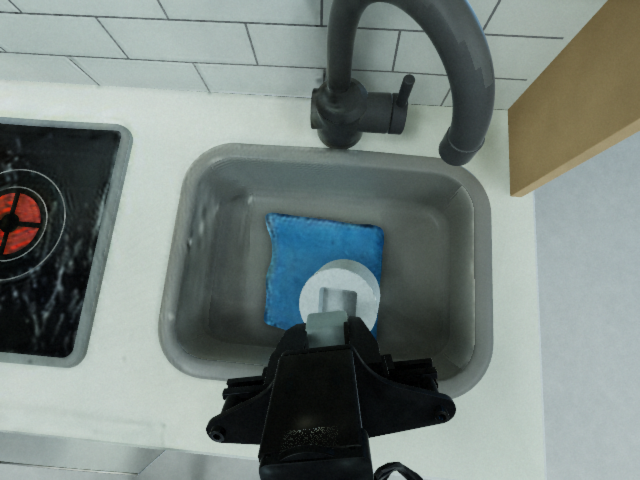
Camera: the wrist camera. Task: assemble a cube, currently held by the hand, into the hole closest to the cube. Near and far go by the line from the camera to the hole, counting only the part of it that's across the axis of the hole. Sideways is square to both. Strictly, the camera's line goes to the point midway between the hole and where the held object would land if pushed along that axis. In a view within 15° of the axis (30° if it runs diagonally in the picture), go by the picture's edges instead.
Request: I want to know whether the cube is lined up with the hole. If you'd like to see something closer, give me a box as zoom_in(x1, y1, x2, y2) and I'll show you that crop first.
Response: zoom_in(290, 260, 390, 360)
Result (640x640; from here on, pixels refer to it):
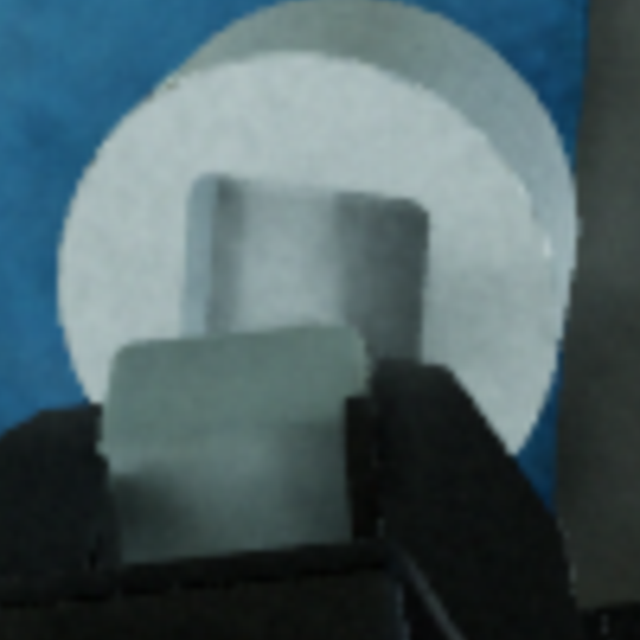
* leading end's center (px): (248, 442)
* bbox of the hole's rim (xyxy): [175, 170, 432, 437]
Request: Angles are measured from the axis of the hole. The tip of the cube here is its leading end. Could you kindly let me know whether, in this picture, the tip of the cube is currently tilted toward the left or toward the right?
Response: The tip is tilted toward the left.
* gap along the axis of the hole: 30 mm
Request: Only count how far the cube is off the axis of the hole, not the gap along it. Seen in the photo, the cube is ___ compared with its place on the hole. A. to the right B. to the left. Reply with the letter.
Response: A
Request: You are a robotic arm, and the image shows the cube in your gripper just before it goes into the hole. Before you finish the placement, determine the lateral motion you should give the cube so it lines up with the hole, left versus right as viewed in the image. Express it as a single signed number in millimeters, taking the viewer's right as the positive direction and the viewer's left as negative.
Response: -2 mm
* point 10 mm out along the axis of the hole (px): (284, 334)
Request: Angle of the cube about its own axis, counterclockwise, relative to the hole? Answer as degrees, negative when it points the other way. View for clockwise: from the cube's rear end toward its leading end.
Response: 10
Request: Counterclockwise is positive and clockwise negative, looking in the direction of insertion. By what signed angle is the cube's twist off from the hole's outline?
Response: +10°
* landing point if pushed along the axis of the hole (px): (304, 336)
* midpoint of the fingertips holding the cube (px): (245, 474)
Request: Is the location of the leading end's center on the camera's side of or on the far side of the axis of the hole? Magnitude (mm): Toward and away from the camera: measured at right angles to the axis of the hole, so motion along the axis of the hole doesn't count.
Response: 3 mm to the far side
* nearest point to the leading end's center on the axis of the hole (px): (244, 405)
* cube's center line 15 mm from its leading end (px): (247, 515)
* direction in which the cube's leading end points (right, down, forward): [0.04, -0.18, 0.98]
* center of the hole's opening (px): (301, 303)
